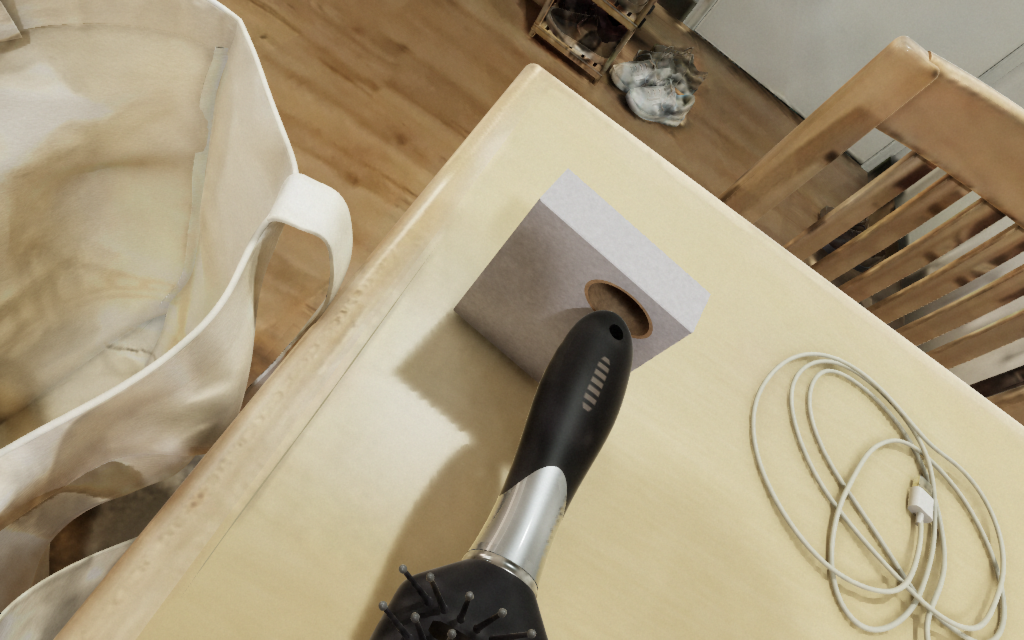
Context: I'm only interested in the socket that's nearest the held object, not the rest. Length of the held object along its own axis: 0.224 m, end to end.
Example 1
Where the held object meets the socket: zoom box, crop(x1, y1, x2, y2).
crop(340, 190, 680, 530)
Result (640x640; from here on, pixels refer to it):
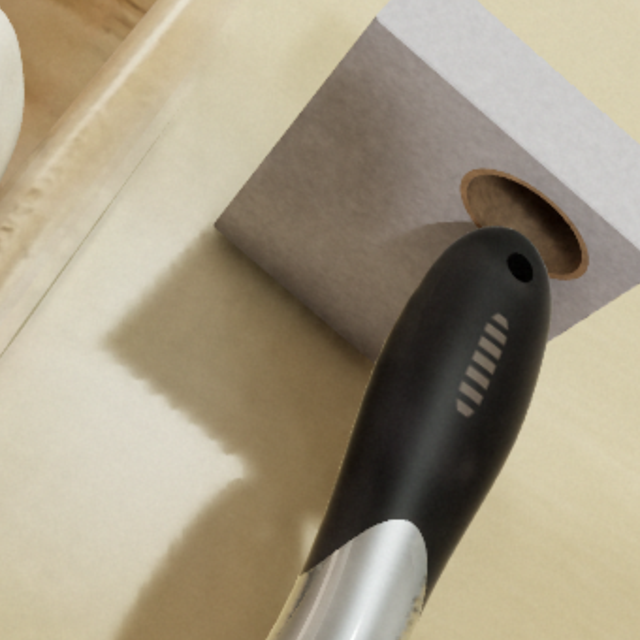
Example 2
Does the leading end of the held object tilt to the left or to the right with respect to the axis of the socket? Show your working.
Leading end at (517,238)
50 mm back along its center line: (440,419)
If it were straight, that would be at (413,407)
The difference has a component of 29.3 px to the right
At about 5.66 px/mm, that's 29.3 / 5.66 = 5.2 mm
Its tail end leans asin(5.2 / 50) = 6° that way, so its leading end points to the left
Final answer: left
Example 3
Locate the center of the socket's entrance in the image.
(523,225)
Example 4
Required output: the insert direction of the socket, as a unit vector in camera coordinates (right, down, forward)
[0.48, -0.61, 0.63]
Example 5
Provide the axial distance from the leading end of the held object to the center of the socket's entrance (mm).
3.7 mm
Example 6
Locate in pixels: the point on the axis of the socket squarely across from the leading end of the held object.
(517,236)
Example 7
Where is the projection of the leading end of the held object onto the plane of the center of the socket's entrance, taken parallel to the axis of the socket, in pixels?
(524,227)
